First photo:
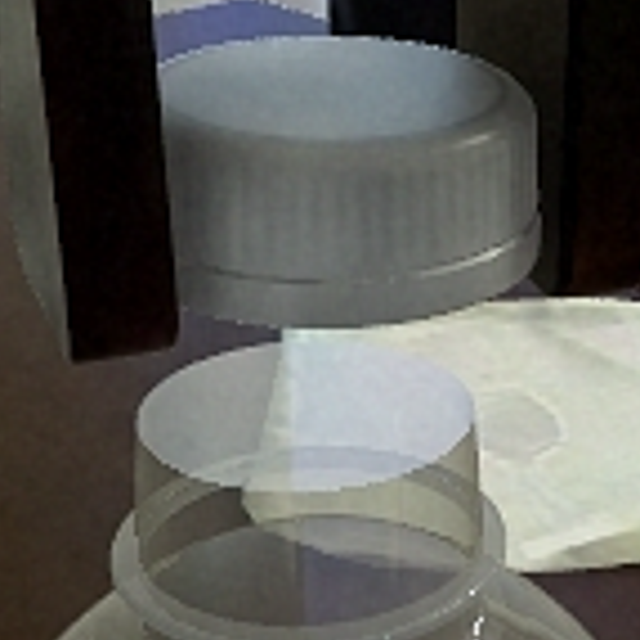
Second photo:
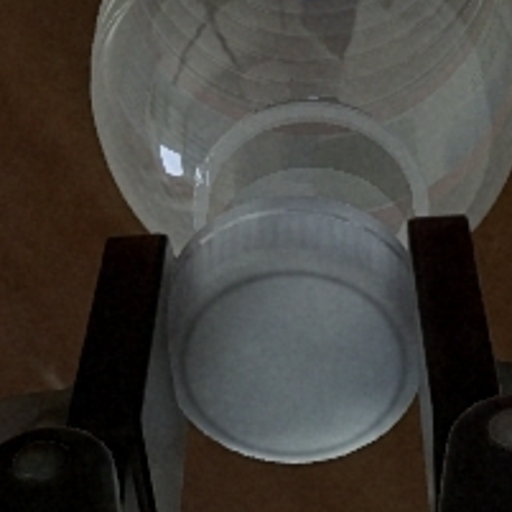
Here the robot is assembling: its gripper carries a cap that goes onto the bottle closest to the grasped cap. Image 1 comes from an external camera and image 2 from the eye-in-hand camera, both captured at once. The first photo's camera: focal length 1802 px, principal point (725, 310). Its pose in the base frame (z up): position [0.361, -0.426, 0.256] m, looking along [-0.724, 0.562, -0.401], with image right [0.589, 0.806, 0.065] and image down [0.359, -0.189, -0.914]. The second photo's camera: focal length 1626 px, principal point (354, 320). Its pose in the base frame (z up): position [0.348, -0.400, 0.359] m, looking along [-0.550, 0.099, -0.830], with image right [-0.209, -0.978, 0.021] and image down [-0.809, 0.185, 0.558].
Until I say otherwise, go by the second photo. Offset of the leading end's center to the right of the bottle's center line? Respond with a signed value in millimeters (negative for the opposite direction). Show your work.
Leading end at (295, 305), bottle at (311, 257)
Gap along the axis ≈ 13.6 mm
Pushed straight on, it lands at (296, 242)
Its miss has a component of 15.2 px to the left
Scale that way ≈ 8.4 px/mm
Offset = 15.2 / 8.4 = 1.8 mm
Answer: -1.8
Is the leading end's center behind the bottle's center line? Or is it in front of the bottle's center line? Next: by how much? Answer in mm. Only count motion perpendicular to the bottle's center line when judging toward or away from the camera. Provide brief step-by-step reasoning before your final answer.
The second photo: leading end at (295, 305), bottle at (311, 257)
The first photo: leading end at (334, 246), bottle at (309, 410)
Let g be the gap along the axis, d the offset away from the second photo's camera, and s the offset to the right in the second photo
s ≈ -1.8 mm
In the second photo it looks 5.4 mm out along the axis: 0.53 g + 0.85 d + 0.01 s = 5.4
In the first photo it looks 11.4 mm out along the axis: 0.89 g + 0.45 d - 0.08 s = 11.4
Solving: g = 13.8 mm, d = -2.2 mm
Answer: 2.2 mm in front
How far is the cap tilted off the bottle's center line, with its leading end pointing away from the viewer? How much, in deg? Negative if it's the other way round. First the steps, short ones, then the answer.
Leading end at (295, 305)
10 mm back along its center line: (293, 357)
If it were straight, that would be at (294, 357)
The difference has a component of 0.1 px toward the viewer
At about 7.66 px/mm, that's 0.1 / 7.66 = 0.0 mm
Its rear end leans asin(0.0 / 10) = 0° that way
Answer: 0
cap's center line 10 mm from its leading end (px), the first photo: (332, 110)
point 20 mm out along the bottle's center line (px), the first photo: (301, 153)
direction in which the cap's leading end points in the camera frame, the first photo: [-0.07, 0.91, 0.40]
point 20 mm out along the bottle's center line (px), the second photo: (311, 353)
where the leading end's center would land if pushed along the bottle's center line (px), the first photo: (338, 419)
